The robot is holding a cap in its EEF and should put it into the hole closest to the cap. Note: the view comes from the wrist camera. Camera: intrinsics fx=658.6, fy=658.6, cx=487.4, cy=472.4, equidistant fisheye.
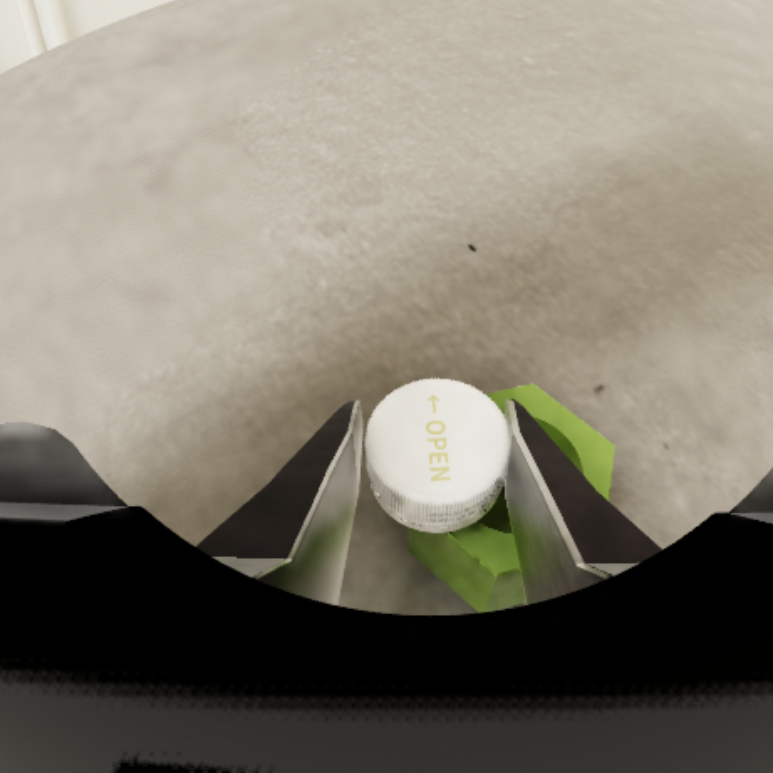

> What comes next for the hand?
Move the cap 17.8 mm right and 5.1 mm away from the camera. Then push it straight in.
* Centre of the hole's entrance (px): x=517, y=471
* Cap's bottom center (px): x=436, y=470
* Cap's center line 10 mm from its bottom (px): x=437, y=448
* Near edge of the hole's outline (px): x=506, y=533
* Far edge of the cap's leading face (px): x=449, y=414
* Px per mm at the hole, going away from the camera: 3.8
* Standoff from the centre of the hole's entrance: 2.3 mm
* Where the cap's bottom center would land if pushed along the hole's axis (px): x=436, y=475
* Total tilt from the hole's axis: 1 degree
